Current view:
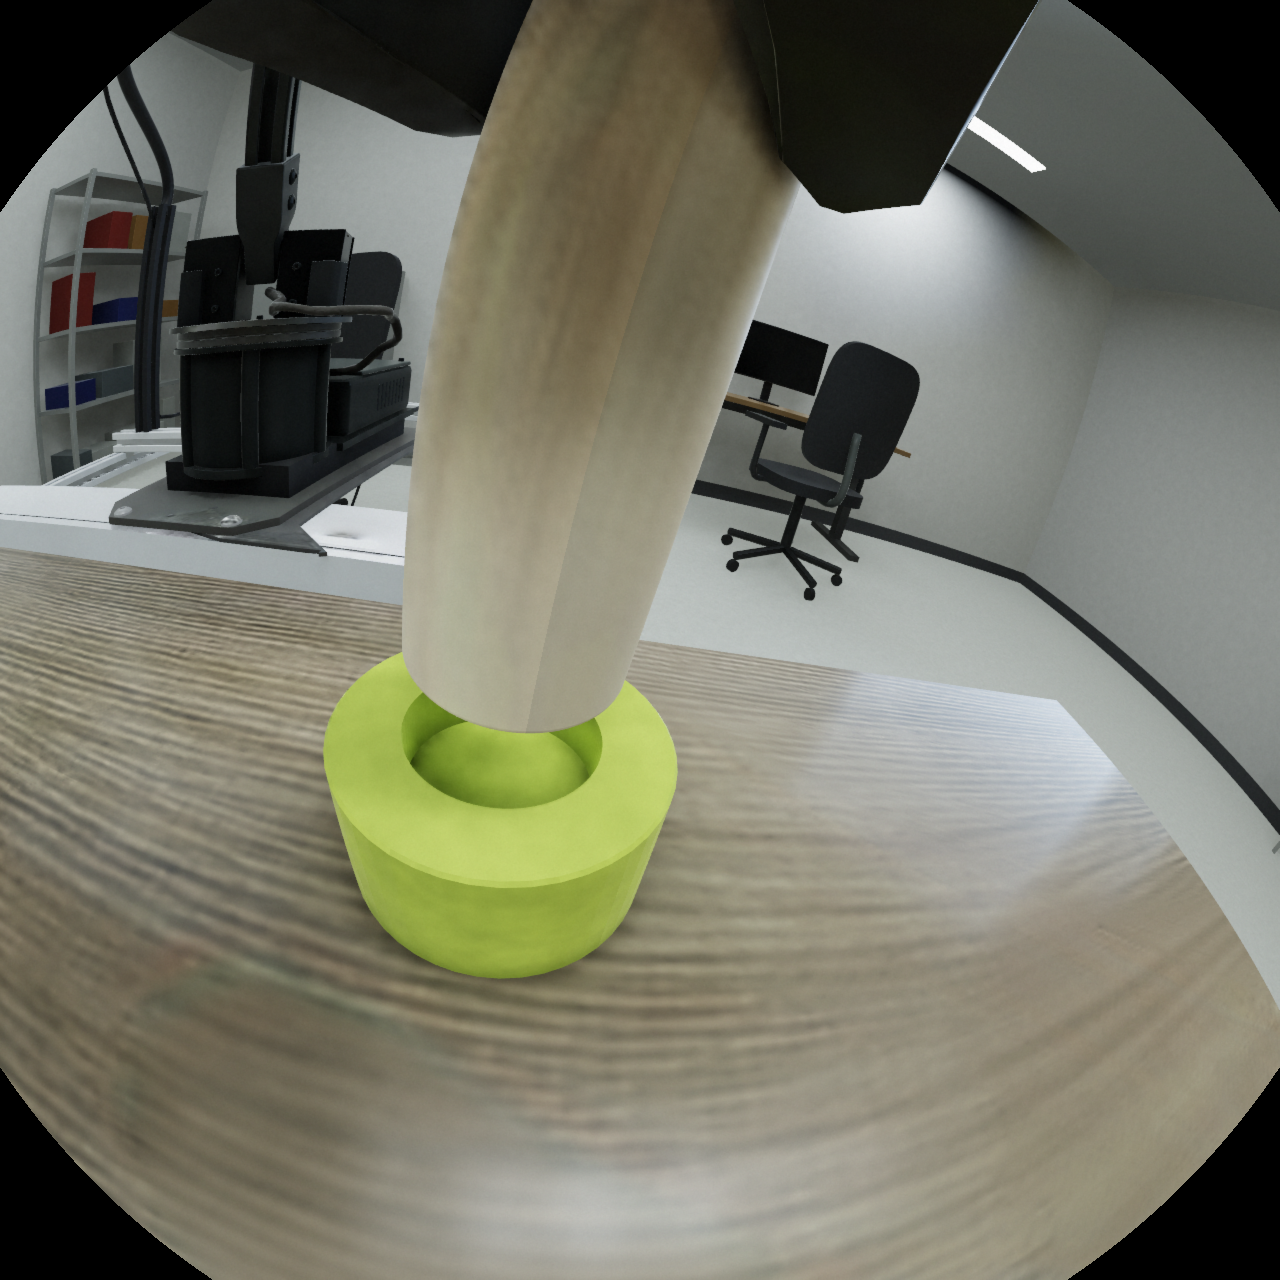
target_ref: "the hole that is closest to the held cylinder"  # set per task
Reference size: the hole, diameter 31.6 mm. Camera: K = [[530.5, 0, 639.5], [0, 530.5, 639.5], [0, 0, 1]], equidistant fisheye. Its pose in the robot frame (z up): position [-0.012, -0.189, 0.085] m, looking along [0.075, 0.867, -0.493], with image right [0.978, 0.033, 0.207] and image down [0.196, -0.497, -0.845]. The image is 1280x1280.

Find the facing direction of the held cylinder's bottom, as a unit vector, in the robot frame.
[-0.08, 0.09, -0.99]
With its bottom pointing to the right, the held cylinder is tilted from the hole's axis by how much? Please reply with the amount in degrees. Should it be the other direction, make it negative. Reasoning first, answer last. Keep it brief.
Bottom at (514, 651)
50 mm back along its center line: (616, 234)
If it were straight, that would be at (582, 235)
The difference has a component of 30.3 px to the right
At about 10.26 px/mm, that's 30.3 / 10.26 = 3.0 mm
Its tail end leans asin(3.0 / 50) = 3° that way, so its bottom points to the left
Final answer: -3
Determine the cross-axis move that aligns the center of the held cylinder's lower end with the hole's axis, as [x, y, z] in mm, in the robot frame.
[-1.7, 4.2, 0.0]
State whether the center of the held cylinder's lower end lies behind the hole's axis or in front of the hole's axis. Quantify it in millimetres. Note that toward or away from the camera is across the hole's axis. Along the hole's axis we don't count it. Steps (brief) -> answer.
Bottom at (514, 651), hole at (502, 730)
Gap along the axis ≈ 17.6 mm
Pushed straight in, it lands at (506, 750)
Its miss has a component of 19.6 px toward the viewer
Scale that way ≈ 4.45 px/mm
Offset = 19.6 / 4.45 = 4.4 mm
Final answer: In front, 4.4 mm
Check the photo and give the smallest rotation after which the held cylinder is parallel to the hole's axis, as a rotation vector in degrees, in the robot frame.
[-5, -4, 0]
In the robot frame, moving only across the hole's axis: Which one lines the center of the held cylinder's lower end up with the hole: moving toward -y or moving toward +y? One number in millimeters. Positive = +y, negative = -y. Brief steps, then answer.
Move to the right ≈ -0.9 mm, along [0.98, 0.19, 0.00]
Move away from the viewer ≈ 4.4 mm, along [-0.19, 0.98, 0.00]
y: -0.9 × 0.19 + 4.4 × 0.98 = 4.1 mm
Final answer: 4.1
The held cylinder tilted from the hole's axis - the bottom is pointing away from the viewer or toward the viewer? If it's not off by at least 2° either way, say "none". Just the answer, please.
Away
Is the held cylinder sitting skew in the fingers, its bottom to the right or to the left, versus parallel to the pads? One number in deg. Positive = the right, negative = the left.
0
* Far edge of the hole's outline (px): (507, 671)
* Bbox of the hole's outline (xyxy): [401, 671, 602, 808]
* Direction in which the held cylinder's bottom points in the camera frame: [-0.28, 0.78, 0.56]
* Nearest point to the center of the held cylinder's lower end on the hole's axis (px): (510, 633)
